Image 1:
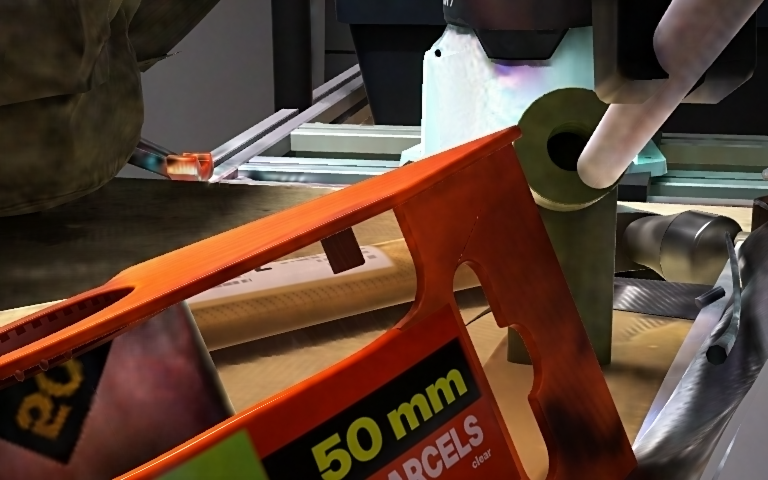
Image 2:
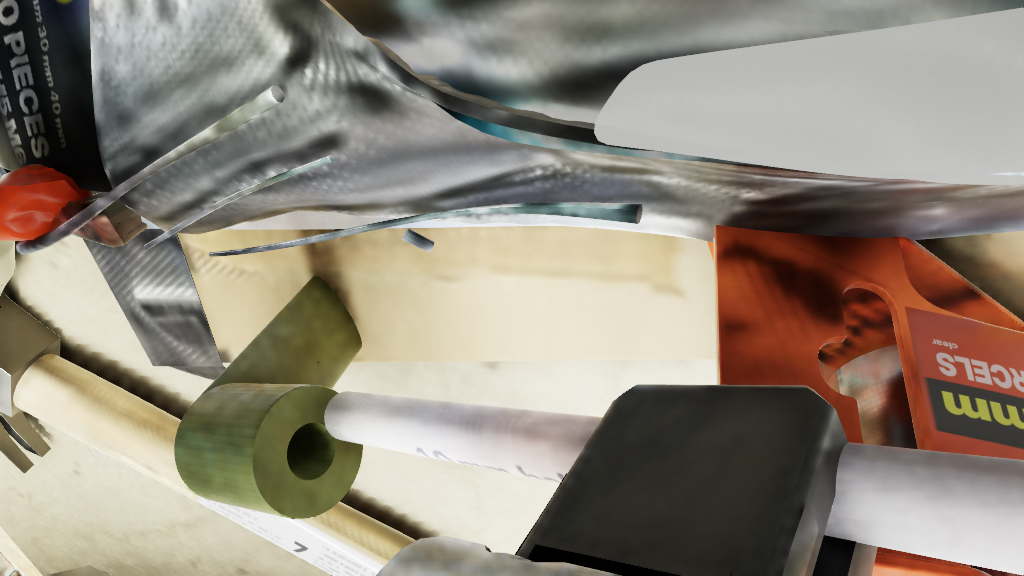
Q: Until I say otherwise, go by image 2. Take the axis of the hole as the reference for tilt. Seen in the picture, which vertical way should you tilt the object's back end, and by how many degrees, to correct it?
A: Up, 3°
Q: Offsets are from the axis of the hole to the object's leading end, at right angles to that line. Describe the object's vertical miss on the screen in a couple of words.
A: Too far up
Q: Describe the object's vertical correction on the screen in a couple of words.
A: Move it down
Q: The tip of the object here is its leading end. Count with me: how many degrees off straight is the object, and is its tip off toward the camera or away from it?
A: 6 degrees, away from the camera.
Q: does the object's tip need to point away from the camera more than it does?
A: no
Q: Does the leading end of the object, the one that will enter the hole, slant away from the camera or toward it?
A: away
